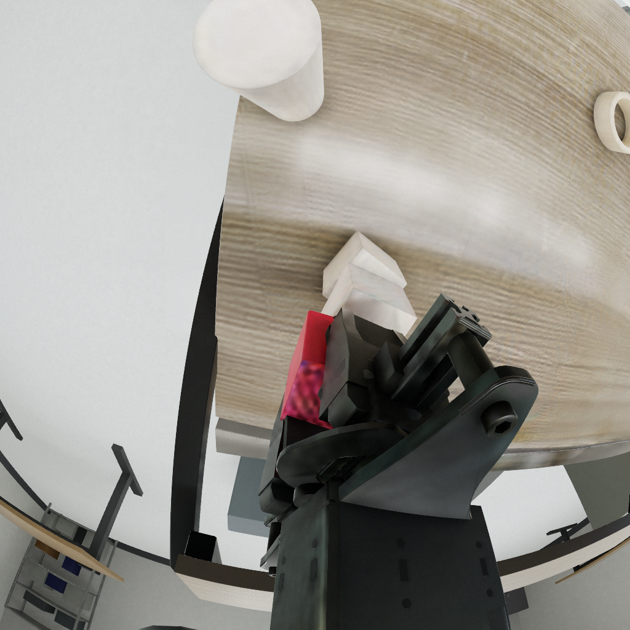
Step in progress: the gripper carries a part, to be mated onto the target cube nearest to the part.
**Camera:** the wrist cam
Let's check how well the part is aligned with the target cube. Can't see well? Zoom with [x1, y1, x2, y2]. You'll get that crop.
[200, 210, 460, 470]
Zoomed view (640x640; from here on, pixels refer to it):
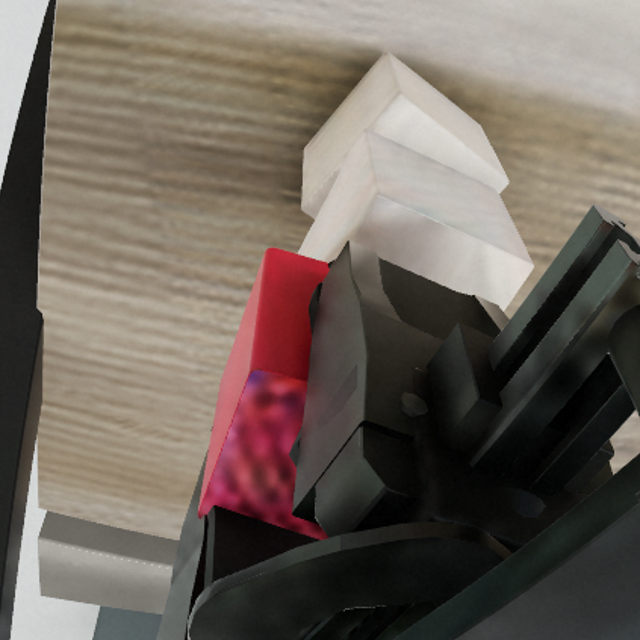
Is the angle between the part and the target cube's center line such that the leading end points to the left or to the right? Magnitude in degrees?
Left, 0.2°
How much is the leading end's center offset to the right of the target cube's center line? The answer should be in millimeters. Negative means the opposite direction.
-14
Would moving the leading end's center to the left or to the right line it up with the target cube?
Right
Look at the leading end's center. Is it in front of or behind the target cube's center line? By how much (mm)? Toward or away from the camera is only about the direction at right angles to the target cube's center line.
Behind, 2 mm
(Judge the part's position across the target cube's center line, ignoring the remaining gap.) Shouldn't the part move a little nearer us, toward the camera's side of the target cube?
Yes
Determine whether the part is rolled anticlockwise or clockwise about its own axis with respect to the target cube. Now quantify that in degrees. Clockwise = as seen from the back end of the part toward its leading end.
Anticlockwise, 7.1°
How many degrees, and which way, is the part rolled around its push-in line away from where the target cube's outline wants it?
7.1° counterclockwise.
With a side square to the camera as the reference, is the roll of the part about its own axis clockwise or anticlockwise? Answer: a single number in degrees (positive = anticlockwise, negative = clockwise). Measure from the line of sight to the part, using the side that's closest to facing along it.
-20.4
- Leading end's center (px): (328, 344)
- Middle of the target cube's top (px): (414, 306)
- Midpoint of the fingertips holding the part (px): (340, 374)
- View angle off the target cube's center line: 34.3°
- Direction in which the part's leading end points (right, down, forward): [0.03, -0.50, 0.87]
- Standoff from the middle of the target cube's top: 5 mm
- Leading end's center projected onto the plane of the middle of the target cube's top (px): (327, 327)
